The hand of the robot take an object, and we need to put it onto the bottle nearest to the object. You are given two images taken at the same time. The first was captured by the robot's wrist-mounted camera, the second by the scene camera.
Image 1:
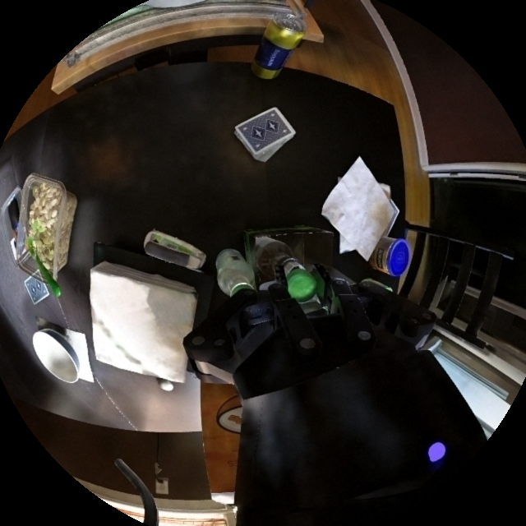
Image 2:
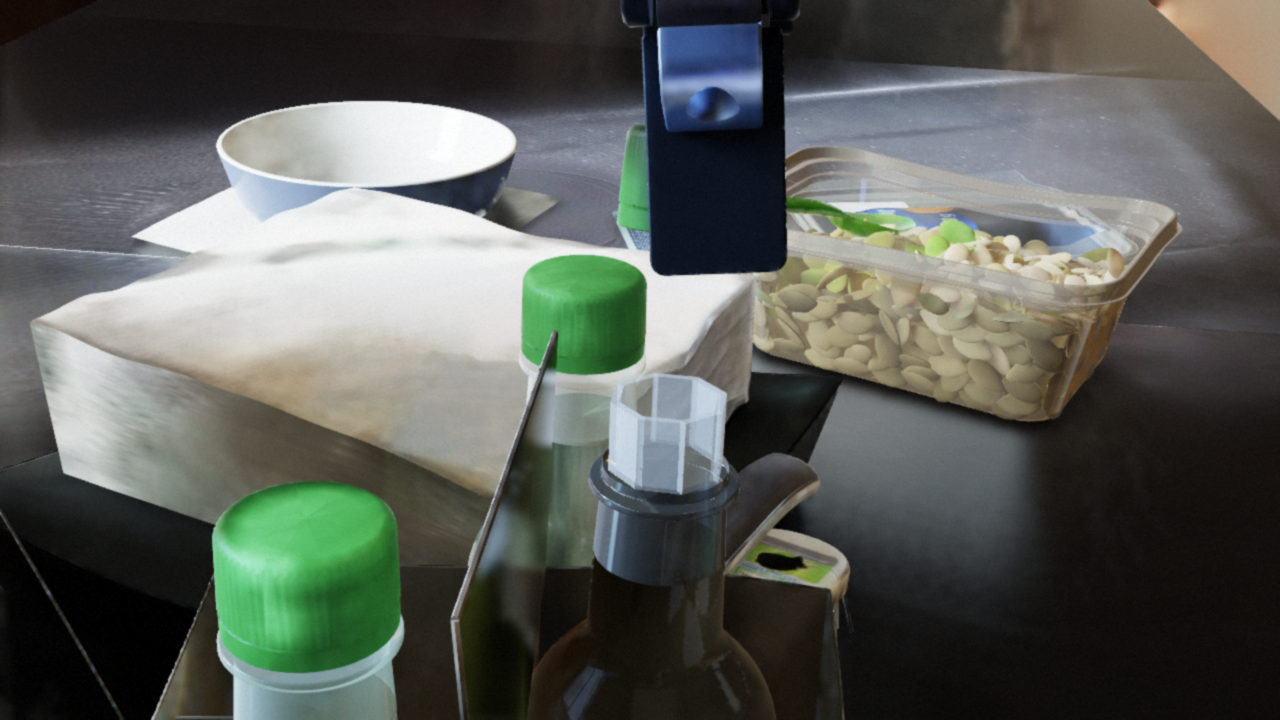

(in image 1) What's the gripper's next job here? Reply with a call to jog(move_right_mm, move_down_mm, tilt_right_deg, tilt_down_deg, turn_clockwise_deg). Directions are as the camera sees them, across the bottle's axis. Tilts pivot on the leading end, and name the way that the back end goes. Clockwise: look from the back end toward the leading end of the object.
jog(10.2, 1.3, 15, 2, 0)
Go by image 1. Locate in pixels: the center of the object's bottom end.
(298, 282)
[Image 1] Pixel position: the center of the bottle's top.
(296, 274)
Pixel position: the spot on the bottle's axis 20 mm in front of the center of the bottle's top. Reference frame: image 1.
(305, 280)
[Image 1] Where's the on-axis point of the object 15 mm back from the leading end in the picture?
(301, 288)
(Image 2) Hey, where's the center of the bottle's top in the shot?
(669, 397)
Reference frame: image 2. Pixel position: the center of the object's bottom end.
(691, 231)
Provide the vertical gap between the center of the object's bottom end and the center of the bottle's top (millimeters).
27 mm
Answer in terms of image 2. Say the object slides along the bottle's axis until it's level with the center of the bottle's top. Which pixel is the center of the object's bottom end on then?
(683, 373)
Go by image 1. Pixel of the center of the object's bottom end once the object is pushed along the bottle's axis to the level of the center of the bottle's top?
(287, 273)
